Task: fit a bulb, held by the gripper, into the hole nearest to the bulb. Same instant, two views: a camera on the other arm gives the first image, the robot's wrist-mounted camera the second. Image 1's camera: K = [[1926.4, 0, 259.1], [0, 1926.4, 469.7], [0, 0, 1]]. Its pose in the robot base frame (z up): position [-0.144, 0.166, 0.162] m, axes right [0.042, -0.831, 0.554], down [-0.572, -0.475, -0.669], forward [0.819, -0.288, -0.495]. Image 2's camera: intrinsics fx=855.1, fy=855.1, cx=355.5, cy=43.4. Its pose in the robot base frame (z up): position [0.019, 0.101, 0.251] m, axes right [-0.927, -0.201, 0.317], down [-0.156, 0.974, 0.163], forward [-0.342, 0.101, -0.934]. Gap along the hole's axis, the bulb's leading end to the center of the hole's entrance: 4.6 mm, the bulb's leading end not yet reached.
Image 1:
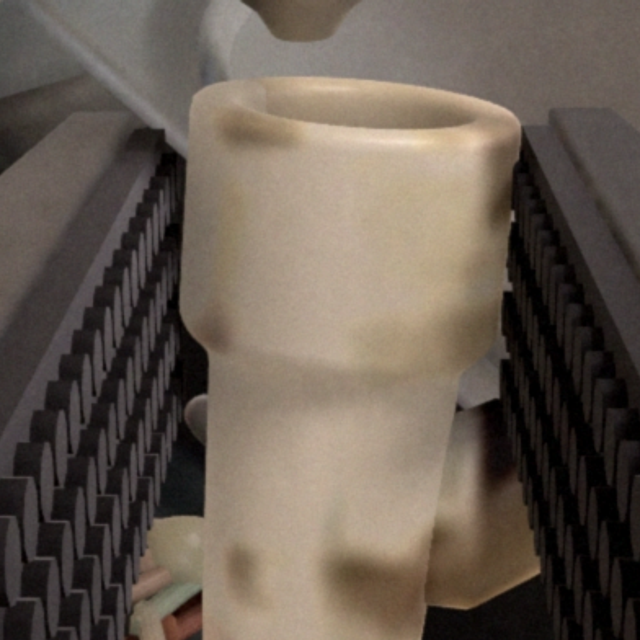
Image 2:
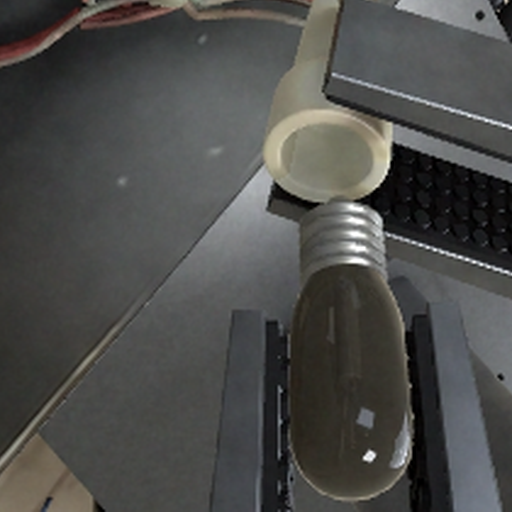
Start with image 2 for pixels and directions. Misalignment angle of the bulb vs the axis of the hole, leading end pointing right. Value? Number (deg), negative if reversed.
-7.7
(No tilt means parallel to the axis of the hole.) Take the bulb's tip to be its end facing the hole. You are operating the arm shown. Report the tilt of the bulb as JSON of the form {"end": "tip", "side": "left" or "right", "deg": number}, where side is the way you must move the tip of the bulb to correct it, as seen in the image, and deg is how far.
{"end": "tip", "side": "right", "deg": 7.7}
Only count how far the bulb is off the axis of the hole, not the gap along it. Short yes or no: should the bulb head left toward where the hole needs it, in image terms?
Yes
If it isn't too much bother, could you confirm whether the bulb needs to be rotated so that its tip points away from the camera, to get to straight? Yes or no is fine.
Yes
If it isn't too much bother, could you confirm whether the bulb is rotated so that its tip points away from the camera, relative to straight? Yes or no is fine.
No
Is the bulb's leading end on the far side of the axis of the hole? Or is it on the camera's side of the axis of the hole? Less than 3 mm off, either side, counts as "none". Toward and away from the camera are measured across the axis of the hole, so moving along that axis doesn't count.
Far side
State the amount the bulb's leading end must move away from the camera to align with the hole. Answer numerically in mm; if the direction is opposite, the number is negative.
-5
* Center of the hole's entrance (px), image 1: [356, 103]
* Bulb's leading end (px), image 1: [303, 35]
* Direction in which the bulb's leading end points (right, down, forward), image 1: [0.03, 0.87, 0.50]
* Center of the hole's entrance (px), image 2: [325, 160]
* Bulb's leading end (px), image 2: [339, 201]
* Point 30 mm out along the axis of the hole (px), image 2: [305, 308]
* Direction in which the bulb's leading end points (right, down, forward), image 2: [-0.06, -0.68, 0.73]
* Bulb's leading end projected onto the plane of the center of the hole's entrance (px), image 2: [341, 182]
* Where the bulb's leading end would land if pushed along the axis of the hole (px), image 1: [297, 110]
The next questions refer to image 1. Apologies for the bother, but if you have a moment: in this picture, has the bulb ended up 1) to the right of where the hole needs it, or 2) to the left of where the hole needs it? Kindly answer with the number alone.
2
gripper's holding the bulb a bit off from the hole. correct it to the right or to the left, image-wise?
to the right
